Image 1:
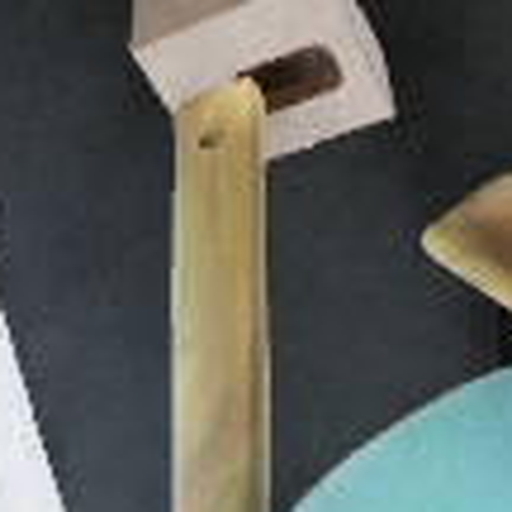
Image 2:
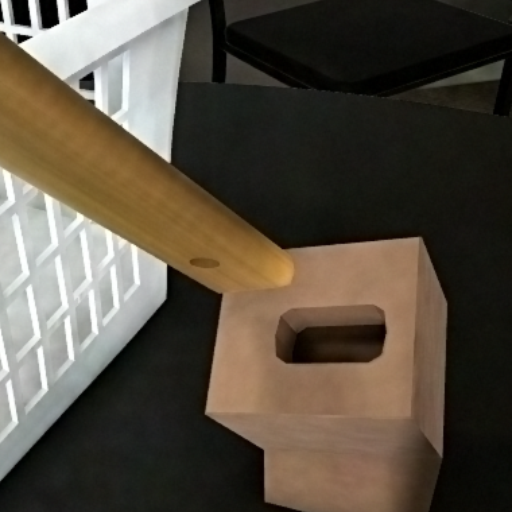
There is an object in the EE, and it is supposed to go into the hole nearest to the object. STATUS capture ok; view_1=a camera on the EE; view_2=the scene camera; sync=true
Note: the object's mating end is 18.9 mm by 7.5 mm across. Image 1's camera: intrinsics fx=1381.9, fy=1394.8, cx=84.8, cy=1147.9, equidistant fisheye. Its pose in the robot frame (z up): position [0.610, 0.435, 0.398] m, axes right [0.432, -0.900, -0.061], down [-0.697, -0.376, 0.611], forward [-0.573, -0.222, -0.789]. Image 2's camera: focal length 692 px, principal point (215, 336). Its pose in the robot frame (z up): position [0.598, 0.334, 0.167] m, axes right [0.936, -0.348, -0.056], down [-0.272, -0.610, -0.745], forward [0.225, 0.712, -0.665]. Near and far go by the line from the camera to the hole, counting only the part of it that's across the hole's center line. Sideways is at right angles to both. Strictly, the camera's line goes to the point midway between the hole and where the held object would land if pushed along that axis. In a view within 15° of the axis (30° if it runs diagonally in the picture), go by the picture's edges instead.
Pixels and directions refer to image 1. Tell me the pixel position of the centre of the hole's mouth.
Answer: (287, 81)
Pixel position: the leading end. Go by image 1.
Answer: (218, 97)
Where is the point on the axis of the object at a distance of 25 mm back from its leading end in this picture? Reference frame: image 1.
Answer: (218, 165)
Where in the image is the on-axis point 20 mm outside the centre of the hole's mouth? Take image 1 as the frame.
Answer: (290, 120)
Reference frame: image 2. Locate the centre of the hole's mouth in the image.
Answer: (328, 334)
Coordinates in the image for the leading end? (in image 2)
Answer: (255, 277)
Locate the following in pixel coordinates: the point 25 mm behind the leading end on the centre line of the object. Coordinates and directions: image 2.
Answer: (192, 233)
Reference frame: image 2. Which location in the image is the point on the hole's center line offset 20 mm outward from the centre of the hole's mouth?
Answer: (297, 295)
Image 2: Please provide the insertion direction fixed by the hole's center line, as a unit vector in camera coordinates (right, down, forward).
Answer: [0.43, 0.36, 0.83]
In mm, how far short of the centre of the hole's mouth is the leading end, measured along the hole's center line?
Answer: 12.9 mm
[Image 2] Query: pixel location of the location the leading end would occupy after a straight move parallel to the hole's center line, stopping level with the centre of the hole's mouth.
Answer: (277, 301)
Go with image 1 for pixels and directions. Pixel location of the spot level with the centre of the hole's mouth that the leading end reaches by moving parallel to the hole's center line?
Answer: (218, 73)
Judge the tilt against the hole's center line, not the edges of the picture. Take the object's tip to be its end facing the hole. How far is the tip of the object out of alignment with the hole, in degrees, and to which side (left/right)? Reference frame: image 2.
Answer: 8 degrees, right
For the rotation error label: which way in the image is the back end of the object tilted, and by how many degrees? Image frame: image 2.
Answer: Left, 8°
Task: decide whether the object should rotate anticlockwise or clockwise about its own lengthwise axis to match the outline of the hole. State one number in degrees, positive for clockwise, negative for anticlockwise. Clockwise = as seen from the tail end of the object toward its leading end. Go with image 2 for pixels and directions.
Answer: 0
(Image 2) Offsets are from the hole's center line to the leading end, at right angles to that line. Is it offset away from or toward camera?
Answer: Away
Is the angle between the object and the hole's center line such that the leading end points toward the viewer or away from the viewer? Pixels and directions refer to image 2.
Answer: Away
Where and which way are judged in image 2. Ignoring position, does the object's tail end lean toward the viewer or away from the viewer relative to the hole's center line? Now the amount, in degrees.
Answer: 3° toward
